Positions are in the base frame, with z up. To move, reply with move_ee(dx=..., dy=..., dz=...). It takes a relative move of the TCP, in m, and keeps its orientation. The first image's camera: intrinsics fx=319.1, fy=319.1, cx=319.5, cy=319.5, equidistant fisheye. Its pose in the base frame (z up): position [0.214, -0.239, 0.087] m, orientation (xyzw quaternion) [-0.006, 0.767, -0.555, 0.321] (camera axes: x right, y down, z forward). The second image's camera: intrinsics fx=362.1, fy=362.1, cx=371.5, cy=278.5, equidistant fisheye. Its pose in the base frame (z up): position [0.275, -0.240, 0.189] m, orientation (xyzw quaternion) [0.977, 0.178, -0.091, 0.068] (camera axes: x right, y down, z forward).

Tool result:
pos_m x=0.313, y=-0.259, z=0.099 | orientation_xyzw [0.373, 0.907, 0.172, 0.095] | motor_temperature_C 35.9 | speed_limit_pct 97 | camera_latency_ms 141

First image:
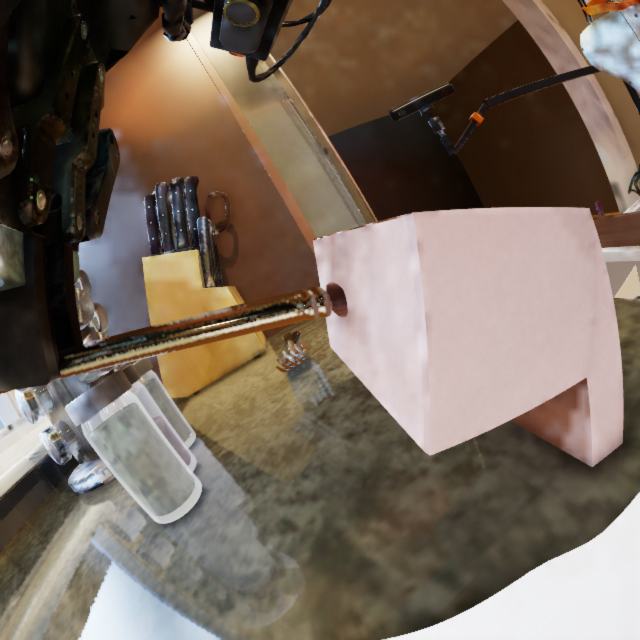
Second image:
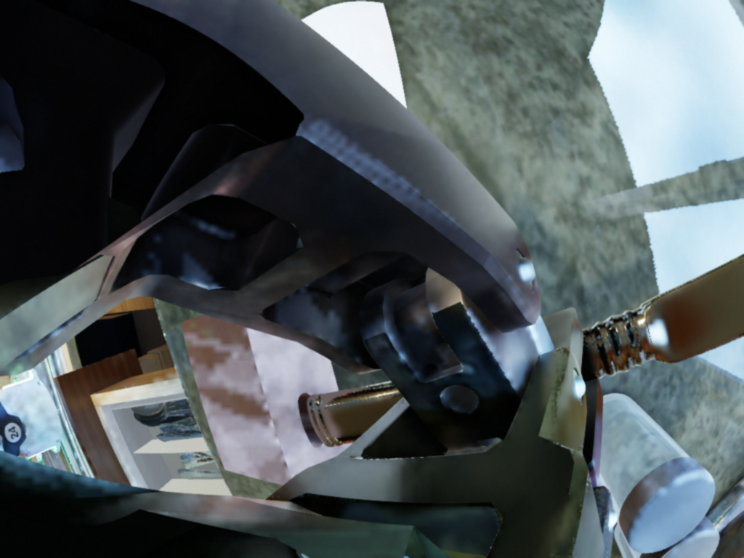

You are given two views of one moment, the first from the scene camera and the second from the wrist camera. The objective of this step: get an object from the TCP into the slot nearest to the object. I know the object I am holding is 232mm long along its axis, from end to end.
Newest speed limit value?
97%

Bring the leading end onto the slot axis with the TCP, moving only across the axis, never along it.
move_ee(dx=0.000, dy=0.000, dz=0.000)

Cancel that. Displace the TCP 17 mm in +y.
move_ee(dx=0.000, dy=0.017, dz=0.000)
